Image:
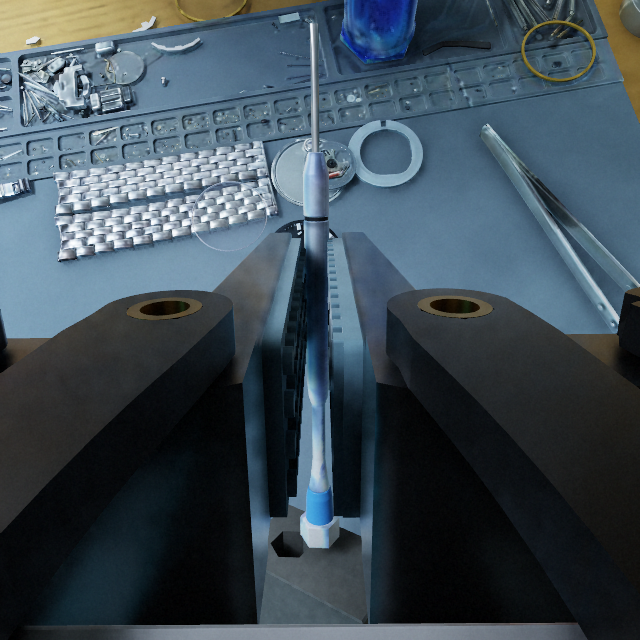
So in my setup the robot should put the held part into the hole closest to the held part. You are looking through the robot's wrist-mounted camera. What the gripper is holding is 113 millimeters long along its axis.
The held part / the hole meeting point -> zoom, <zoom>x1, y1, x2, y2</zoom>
<zoom>190, 360, 430, 600</zoom>
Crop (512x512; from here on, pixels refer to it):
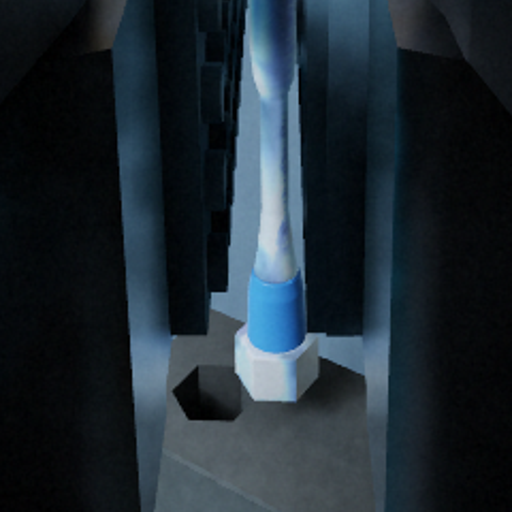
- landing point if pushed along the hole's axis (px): x=278, y=408
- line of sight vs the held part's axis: 49 degrees
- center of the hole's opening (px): x=215, y=392
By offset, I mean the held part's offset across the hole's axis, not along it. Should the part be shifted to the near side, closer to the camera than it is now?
No
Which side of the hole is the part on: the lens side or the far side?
the lens side
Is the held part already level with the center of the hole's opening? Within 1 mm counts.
no
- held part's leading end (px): x=277, y=376
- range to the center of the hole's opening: 14.7 cm
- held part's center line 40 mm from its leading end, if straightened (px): x=268, y=65
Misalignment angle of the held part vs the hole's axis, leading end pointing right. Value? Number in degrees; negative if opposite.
-1
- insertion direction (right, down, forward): [0.02, 0.94, 0.33]
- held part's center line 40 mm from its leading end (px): x=273, y=63
